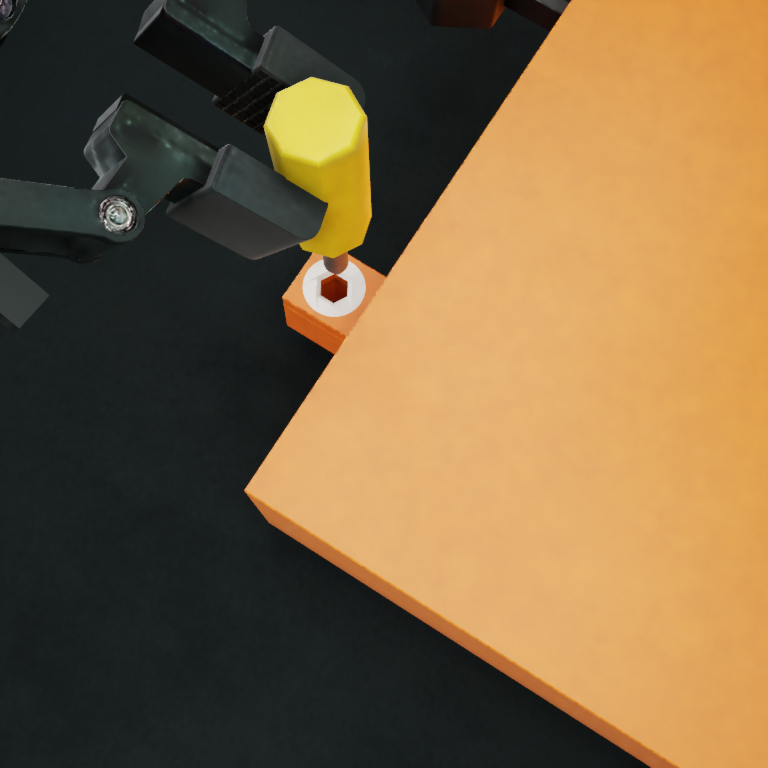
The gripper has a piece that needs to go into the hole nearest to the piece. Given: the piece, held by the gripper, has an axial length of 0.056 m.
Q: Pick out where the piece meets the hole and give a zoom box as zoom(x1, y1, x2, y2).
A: zoom(230, 180, 470, 420)
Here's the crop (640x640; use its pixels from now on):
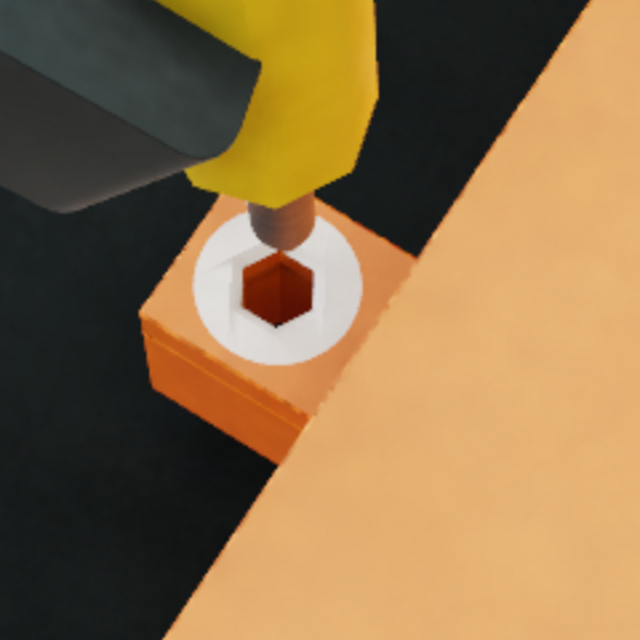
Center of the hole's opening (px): [277, 284]
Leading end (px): [286, 239]
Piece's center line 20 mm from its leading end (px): [269, 125]
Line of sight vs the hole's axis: 20.5 deg
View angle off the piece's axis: 23.1 deg
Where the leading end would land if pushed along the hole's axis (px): [285, 355]
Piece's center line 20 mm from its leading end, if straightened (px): [287, 131]
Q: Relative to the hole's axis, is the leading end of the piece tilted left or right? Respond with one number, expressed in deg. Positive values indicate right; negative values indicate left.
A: 3.5
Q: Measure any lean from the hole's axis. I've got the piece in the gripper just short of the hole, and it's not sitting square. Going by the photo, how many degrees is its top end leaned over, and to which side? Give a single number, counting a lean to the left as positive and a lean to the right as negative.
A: 3.5°
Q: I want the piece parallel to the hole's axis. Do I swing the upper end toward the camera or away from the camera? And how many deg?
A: Toward, 1.3 deg
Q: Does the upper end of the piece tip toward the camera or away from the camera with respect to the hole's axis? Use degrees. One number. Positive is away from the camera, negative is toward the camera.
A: 1.3
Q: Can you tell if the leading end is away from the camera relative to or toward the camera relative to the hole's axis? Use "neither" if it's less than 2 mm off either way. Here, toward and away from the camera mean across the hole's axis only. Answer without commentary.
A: Toward
